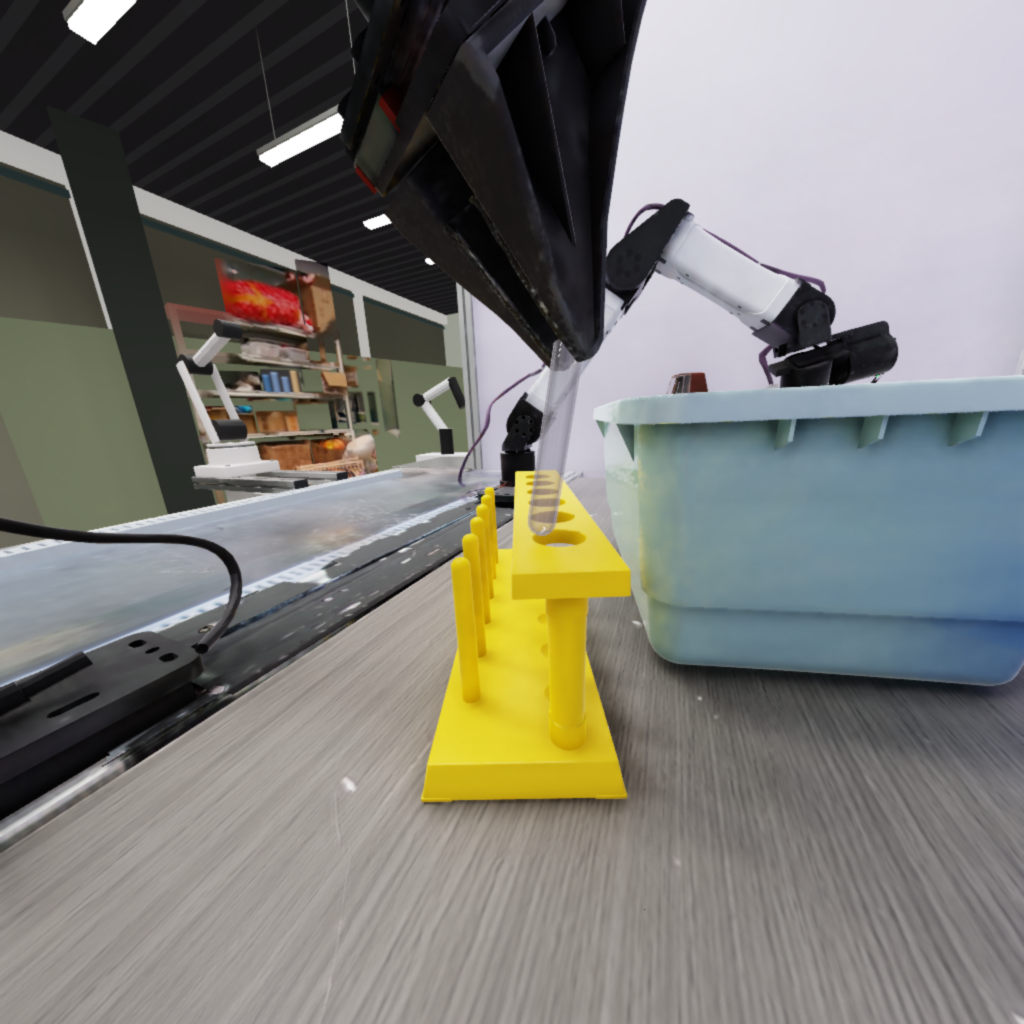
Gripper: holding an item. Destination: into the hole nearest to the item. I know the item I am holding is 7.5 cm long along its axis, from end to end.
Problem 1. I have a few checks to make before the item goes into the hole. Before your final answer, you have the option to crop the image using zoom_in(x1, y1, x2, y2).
zoom_in(470, 430, 610, 570)
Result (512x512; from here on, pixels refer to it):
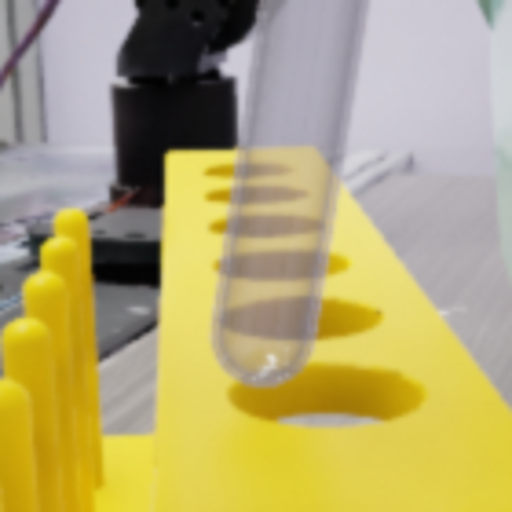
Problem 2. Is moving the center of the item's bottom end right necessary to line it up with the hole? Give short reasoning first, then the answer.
Bottom at (254, 385), hole at (326, 392)
Gap along the axis ≈ 2.2 mm
Pushed straight in, it lands at (255, 404)
Its miss has a component of 71.3 px left
Scale that way ≈ 8.99 px/mm
Offset = 71.3 / 8.99 = 7.9 mm
Final answer: yes
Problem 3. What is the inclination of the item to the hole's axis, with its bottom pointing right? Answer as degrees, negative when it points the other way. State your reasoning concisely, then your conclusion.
Bottom at (254, 385)
30 mm back along its center line: (296, 114)
If it were straight, that would be at (247, 113)
The difference has a component of 48.6 px right
At about 9.44 px/mm, that's 48.6 / 9.44 = 5.1 mm
Its back end leans asin(5.1 / 30) = 10° that way, so its bottom points left
Final answer: -10
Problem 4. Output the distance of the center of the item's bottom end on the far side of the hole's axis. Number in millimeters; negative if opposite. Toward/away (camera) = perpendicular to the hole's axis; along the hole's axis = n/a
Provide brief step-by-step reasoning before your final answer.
Bottom at (254, 385), hole at (326, 392)
Gap along the axis ≈ 2.2 mm
Pushed straight in, it lands at (255, 404)
Its miss has a component of 11.4 px toward the camera
Scale that way ≈ 2.94 px/mm
Offset = 11.4 / 2.94 = 3.9 mm
Final answer: -3.9
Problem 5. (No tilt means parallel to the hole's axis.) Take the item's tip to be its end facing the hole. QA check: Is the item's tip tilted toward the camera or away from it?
The tip is tilted 11° toward the camera.
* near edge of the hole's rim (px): (329, 426)
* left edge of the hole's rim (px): (229, 393)
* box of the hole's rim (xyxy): [230, 363, 424, 425]
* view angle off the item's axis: 82 degrees
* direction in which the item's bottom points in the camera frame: [-0.15, 0.99, 0.08]
